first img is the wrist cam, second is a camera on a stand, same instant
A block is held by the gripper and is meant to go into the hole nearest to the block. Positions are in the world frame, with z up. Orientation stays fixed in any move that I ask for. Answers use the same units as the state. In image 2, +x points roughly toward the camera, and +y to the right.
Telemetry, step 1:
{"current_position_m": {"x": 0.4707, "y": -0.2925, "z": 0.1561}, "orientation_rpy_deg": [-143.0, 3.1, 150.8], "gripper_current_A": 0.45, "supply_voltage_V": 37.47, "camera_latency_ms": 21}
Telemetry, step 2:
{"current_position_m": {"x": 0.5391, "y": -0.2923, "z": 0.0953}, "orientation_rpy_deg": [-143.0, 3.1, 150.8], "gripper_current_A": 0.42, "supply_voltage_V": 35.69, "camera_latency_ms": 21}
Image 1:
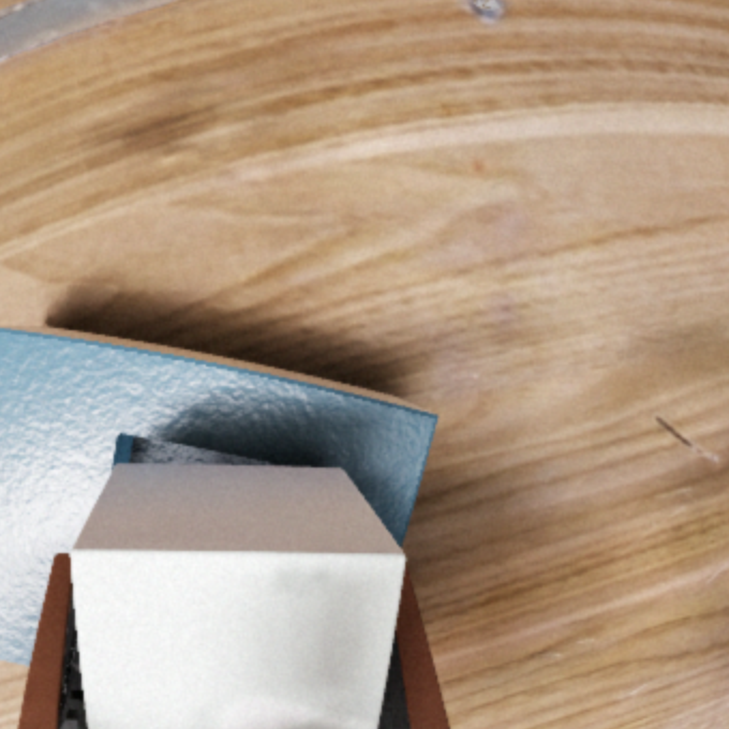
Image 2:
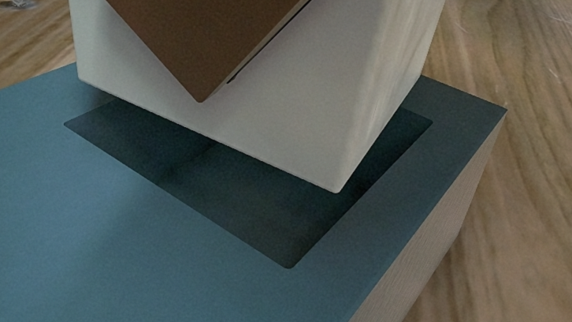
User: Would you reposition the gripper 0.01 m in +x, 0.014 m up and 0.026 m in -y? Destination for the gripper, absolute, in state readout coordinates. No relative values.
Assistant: {"x": 0.5491, "y": -0.3183, "z": 0.1093}
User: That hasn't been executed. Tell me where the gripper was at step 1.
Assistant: {"x": 0.4707, "y": -0.2925, "z": 0.1561}
